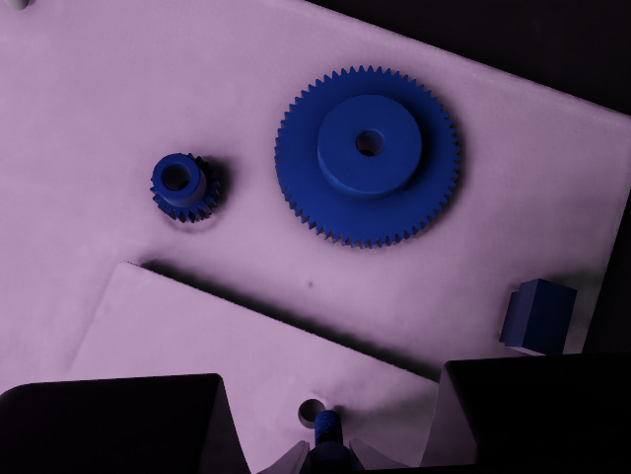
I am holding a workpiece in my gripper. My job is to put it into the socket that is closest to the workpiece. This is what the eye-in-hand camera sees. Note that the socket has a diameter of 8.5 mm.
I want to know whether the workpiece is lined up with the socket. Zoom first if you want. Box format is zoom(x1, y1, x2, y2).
zoom(260, 364, 370, 474)
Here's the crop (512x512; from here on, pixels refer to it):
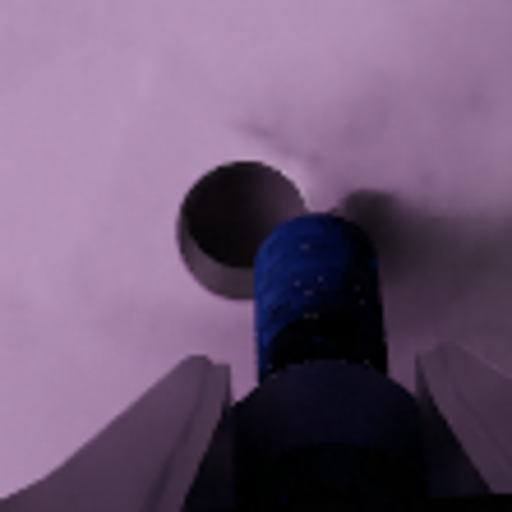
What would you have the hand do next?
Swing the workpiece's tail end 23° toward the top of the picture, pivoting on its leading end. Shift the workpiece 4 mm to the left and 2 mm toward the top of the picture. Then guide it straight in.
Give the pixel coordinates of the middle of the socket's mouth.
(245, 230)
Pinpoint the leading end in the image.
(315, 263)
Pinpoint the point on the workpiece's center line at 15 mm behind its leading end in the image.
(324, 402)
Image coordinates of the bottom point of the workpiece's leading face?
(314, 320)
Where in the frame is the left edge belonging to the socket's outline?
(178, 230)
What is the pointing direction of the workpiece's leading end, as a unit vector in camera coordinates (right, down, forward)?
[-0.01, -0.24, 0.97]
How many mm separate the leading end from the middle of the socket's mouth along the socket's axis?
Unclear when looking along the axis: roughly 0 to 11 mm. A side view would settle it.
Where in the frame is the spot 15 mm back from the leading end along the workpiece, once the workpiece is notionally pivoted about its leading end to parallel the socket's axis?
(321, 300)
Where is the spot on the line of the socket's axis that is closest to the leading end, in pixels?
(245, 238)
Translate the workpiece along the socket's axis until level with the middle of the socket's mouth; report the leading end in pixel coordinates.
(314, 254)
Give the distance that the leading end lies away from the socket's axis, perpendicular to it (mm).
5 mm
